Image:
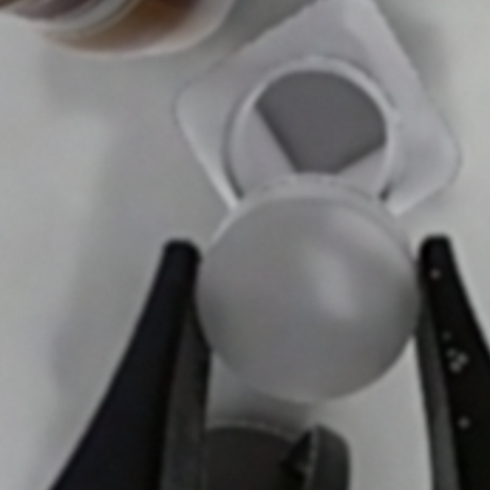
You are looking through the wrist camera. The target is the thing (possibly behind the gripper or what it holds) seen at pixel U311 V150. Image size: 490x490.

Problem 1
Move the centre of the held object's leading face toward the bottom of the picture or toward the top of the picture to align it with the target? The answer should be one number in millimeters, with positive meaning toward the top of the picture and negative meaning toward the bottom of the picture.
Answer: 24.4
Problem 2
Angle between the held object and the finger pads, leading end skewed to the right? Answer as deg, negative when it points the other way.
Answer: 1
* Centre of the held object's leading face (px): (311, 274)
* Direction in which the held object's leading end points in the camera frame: [-0.04, -0.27, 0.96]
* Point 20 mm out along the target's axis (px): (305, 168)
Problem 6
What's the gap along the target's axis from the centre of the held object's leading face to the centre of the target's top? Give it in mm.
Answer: Unclear from nearly end-on: roughly 0 to 7 mm. A side view would settle it.
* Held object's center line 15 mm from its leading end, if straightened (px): (307, 301)
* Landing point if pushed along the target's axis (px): (312, 268)
